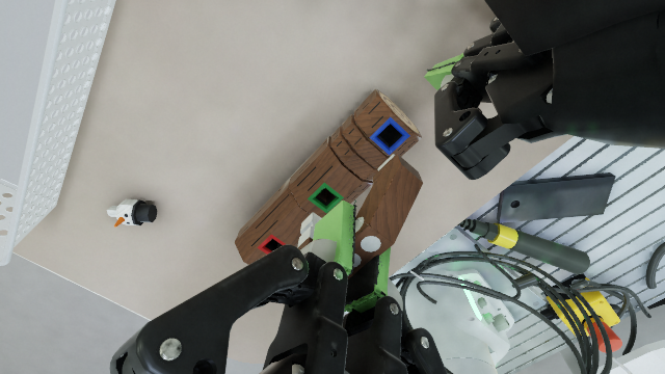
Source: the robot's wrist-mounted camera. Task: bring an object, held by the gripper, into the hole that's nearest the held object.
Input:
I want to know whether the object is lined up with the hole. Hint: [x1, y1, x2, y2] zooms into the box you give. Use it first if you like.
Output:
[250, 140, 360, 250]
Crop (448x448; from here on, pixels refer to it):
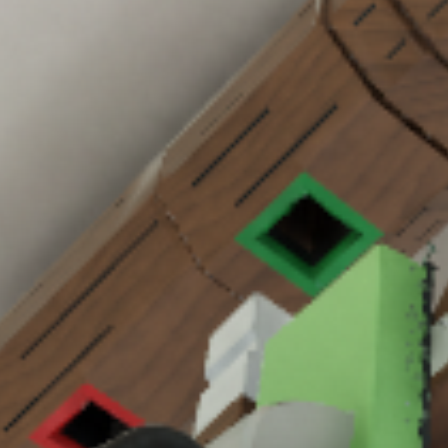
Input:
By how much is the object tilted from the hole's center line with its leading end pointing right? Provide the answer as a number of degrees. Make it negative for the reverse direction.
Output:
0
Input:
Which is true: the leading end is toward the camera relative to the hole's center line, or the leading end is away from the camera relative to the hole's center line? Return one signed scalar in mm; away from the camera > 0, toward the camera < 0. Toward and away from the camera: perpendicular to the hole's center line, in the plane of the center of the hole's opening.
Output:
-9
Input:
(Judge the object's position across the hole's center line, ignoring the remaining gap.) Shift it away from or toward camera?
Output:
Away
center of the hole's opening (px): (309,236)
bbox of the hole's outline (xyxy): [258, 192, 359, 278]
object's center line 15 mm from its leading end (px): (256,377)
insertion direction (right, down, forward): [0.03, -0.50, 0.87]
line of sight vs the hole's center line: 32 degrees
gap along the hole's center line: 43 mm
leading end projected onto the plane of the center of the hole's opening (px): (278,194)
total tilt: 0 degrees
